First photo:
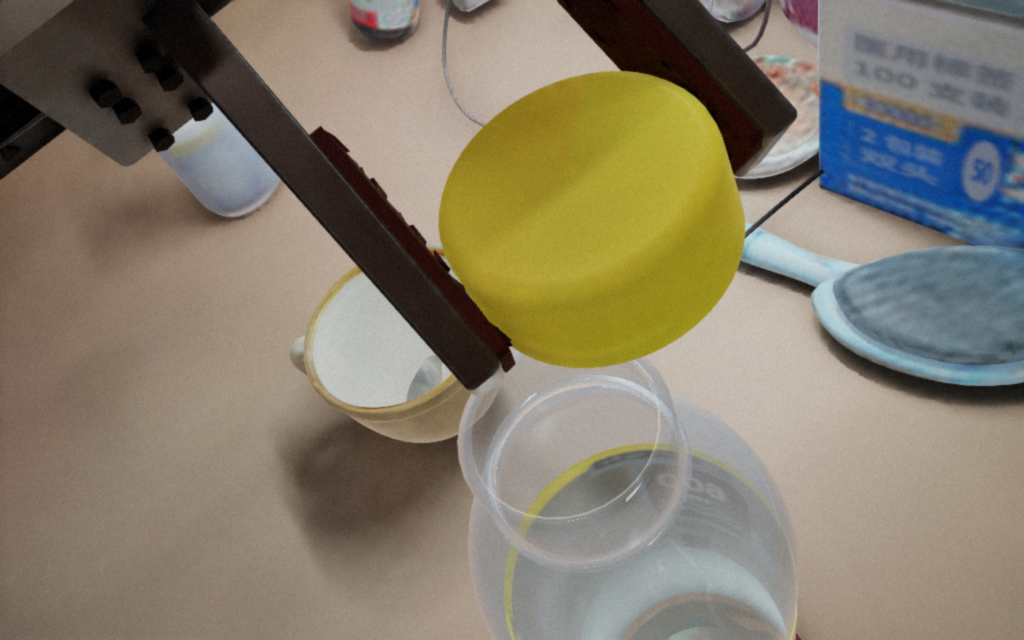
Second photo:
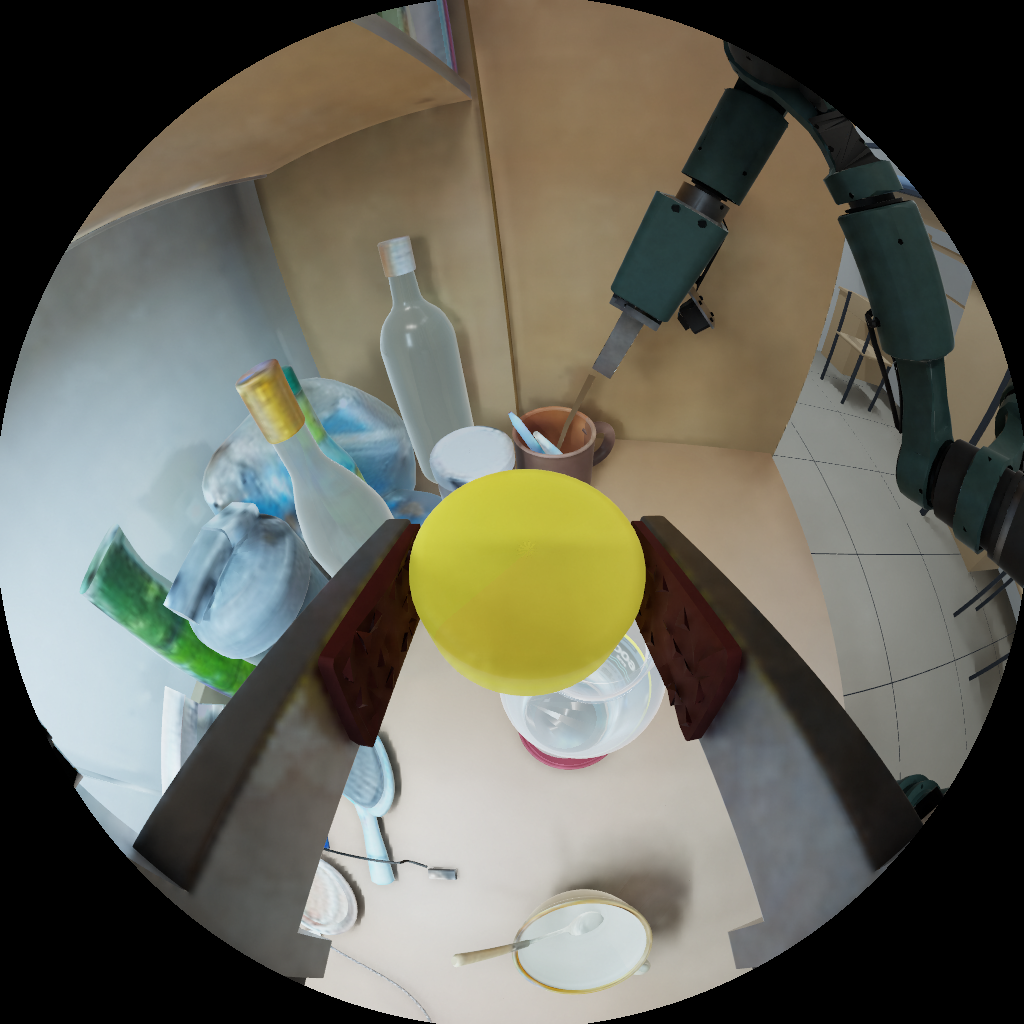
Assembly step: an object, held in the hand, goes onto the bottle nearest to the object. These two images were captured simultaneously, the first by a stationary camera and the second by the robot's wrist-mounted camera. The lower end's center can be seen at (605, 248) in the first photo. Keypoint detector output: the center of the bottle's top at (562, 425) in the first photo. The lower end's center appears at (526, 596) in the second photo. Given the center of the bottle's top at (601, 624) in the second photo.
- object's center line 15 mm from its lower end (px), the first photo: (573, 183)
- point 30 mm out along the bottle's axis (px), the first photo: (509, 327)
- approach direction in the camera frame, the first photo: [0.29, 0.55, 0.79]
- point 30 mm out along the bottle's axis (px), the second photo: (619, 568)
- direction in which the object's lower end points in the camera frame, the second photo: [0.01, 0.62, 0.79]
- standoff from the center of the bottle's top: 27 mm
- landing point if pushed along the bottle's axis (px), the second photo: (532, 639)
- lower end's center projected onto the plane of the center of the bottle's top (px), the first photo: (636, 344)
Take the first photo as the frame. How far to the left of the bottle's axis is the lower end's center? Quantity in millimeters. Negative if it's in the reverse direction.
-17
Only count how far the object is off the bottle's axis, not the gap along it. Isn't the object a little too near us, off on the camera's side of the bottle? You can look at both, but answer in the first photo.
No
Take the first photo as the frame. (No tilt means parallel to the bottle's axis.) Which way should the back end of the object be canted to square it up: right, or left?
It should be canted right.
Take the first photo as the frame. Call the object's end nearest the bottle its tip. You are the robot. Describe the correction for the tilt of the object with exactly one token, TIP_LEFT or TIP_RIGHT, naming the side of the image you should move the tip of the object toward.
TIP_LEFT
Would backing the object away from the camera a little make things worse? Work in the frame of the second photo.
No
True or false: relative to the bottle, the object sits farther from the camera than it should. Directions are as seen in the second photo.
False
